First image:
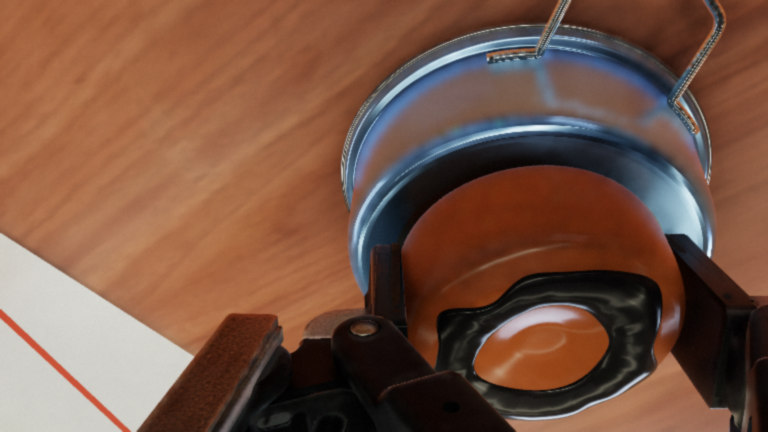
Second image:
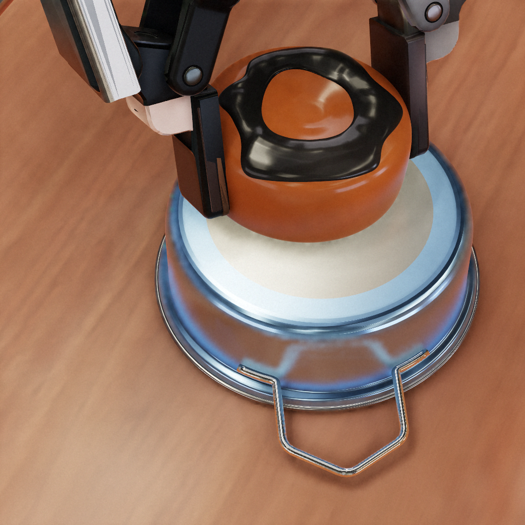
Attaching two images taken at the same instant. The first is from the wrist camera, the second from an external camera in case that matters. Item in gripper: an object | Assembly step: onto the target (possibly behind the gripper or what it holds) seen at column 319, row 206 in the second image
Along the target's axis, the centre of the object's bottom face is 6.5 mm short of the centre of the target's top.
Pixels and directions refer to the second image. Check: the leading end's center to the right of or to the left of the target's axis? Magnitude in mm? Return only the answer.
5.9 mm left
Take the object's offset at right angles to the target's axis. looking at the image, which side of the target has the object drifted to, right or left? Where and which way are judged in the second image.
left
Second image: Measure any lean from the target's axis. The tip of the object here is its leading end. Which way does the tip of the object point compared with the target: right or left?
Left
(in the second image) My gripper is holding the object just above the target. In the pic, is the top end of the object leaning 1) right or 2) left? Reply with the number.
1
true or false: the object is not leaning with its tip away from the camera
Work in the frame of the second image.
true
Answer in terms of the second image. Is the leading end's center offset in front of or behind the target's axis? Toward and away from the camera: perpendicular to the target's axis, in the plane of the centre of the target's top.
behind
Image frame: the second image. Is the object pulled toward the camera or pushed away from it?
pushed
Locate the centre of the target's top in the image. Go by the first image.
(526, 269)
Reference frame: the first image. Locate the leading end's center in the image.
(525, 261)
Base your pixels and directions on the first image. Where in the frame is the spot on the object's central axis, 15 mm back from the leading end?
(536, 311)
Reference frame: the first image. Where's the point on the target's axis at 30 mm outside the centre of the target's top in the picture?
(534, 372)
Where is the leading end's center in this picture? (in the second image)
(299, 170)
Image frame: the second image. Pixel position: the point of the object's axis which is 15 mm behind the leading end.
(304, 132)
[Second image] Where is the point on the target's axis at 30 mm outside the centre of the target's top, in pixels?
(321, 135)
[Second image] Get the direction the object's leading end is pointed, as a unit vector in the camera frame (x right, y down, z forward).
[-0.07, 0.65, 0.76]
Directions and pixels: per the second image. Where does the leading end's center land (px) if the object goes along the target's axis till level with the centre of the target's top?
(299, 185)
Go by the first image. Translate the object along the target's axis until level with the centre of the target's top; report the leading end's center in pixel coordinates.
(523, 241)
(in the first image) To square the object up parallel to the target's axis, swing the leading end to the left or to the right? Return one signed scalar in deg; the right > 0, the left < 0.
6
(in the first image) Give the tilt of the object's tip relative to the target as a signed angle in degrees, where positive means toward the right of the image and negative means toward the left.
-6°
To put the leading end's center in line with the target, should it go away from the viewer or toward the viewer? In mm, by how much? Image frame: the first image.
9.8 mm away
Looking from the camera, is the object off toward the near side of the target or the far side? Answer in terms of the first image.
Near side
